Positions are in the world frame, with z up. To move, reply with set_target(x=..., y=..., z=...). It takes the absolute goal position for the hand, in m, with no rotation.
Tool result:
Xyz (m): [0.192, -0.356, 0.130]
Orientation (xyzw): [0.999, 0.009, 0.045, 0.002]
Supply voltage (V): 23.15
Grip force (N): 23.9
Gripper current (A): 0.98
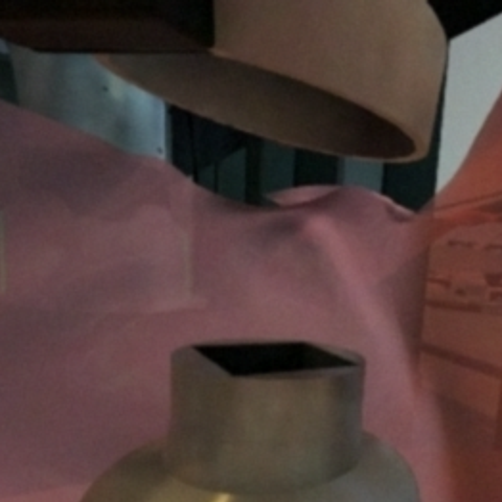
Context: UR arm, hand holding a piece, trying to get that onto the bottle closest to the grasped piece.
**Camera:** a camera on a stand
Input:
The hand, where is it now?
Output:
[0.192, -0.356, 0.130]
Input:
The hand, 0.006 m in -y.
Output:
set_target(x=0.192, y=-0.362, z=0.130)
